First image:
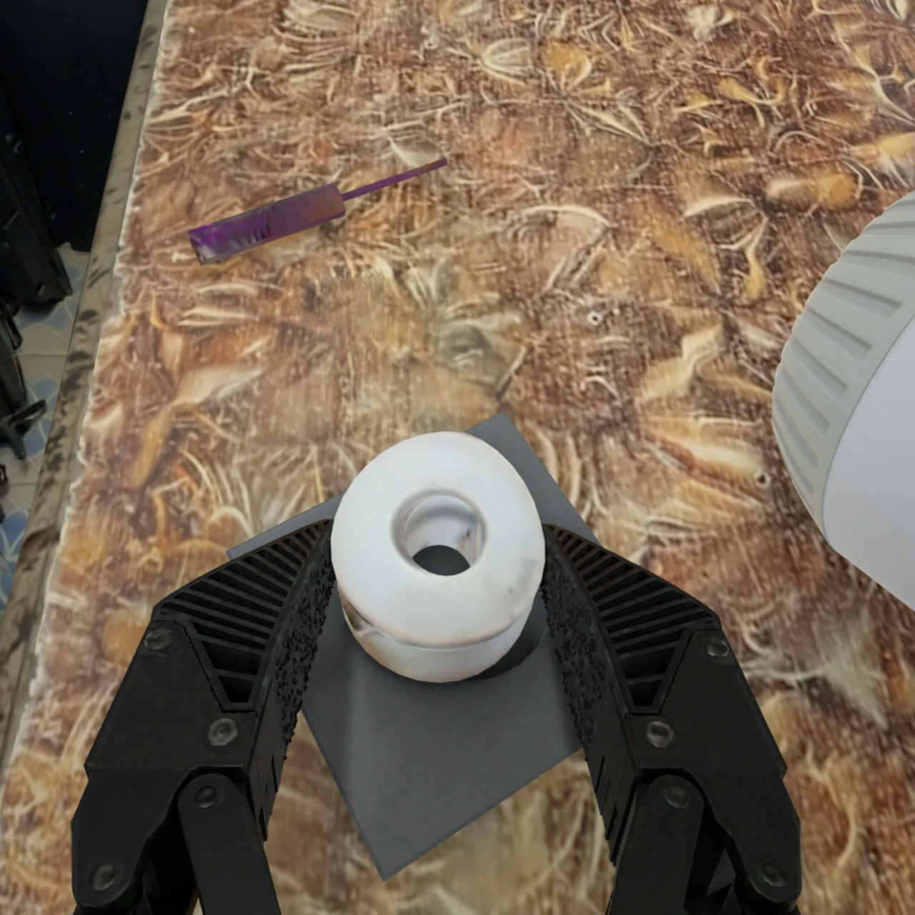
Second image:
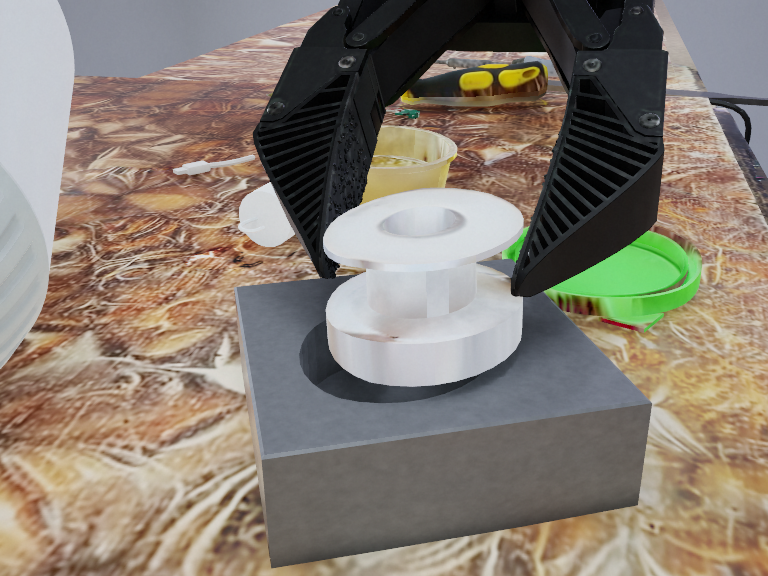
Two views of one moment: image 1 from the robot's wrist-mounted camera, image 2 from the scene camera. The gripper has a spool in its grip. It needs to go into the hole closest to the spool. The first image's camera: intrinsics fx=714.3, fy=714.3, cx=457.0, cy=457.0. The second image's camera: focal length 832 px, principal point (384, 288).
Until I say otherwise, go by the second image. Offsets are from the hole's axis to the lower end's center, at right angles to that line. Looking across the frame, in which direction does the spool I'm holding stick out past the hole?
To the right.
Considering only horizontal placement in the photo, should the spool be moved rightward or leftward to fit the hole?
It should be moved leftward.
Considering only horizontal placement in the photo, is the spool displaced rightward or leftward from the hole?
It's displaced rightward.
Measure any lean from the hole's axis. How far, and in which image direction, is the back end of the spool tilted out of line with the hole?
2° to the left
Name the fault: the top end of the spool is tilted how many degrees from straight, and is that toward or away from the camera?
2 degrees toward the camera
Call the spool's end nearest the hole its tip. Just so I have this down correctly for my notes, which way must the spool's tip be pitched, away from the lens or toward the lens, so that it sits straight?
Toward
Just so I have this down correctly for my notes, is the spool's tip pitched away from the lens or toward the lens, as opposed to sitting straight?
Away
